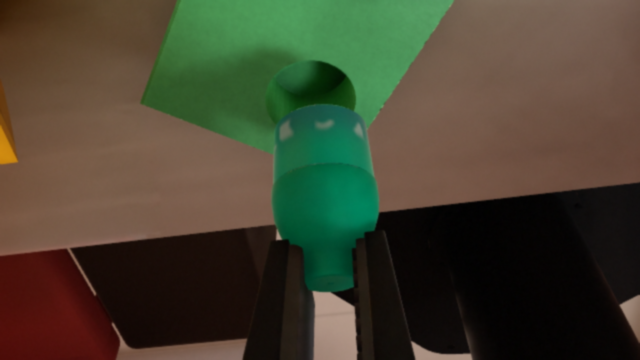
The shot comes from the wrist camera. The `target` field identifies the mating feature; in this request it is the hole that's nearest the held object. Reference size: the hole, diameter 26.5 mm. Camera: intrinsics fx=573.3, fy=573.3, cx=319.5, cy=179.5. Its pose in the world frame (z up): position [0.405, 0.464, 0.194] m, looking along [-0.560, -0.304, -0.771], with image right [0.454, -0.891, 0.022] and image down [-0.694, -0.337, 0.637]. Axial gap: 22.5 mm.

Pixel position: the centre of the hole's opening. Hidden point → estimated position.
[310, 101]
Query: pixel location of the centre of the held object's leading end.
[320, 129]
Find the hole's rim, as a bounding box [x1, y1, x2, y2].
[265, 60, 355, 138]
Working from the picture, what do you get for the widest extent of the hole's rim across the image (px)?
91
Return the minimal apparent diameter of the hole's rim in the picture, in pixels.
78
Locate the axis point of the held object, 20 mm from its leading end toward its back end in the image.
[325, 199]
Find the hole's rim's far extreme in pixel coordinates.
[311, 138]
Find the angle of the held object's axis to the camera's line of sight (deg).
57
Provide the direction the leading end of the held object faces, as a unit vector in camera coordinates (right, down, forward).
[-0.06, -0.88, 0.48]
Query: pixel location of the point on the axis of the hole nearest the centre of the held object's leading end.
[311, 146]
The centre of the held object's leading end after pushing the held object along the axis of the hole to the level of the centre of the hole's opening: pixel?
[318, 85]
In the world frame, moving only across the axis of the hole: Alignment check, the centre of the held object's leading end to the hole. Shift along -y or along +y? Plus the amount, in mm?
0 mm
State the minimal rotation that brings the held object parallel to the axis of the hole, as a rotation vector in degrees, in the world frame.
[-12, 19, 0]
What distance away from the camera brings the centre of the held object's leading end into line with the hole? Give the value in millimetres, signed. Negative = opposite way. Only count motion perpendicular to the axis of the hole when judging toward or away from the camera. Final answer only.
5
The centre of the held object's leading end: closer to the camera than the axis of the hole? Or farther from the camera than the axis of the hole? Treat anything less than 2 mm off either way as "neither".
Closer
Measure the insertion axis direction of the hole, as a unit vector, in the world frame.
[0.00, 0.00, -1.00]
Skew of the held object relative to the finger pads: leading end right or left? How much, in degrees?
0 degrees
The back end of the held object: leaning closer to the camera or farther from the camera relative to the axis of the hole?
Farther
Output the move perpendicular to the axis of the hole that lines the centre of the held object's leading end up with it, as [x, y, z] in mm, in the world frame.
[-5.8, -0.4, 0.0]
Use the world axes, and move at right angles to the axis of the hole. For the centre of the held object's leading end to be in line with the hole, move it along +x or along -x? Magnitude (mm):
6 mm -x
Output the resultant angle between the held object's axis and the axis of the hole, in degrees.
22
